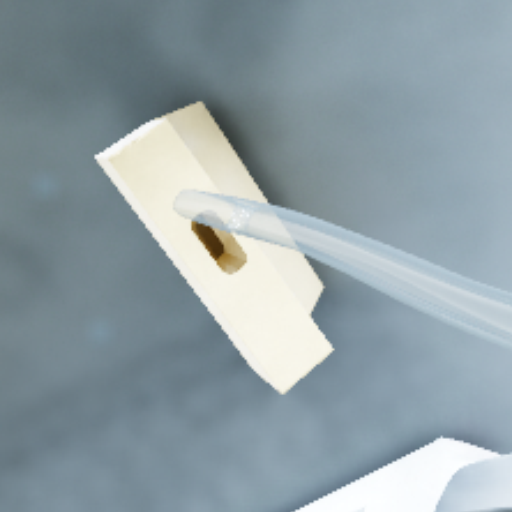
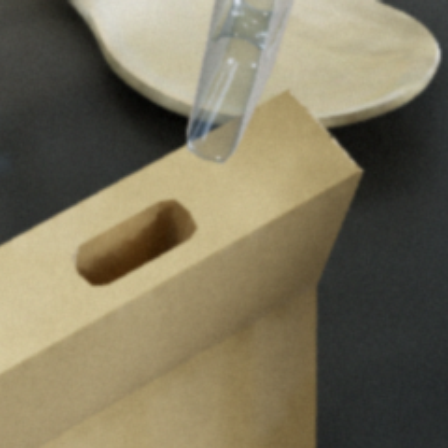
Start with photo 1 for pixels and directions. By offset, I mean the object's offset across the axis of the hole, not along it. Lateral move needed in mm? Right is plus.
7.0 mm
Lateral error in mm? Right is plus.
-7.0 mm
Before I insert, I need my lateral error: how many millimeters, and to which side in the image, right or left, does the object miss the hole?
7.0 mm, left
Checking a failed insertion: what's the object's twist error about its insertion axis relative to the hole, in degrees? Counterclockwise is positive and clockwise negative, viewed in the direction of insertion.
33°
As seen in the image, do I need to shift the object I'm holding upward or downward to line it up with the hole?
downward
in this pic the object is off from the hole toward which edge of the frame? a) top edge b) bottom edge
a
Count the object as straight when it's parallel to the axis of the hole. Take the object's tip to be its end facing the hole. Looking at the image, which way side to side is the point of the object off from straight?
Left
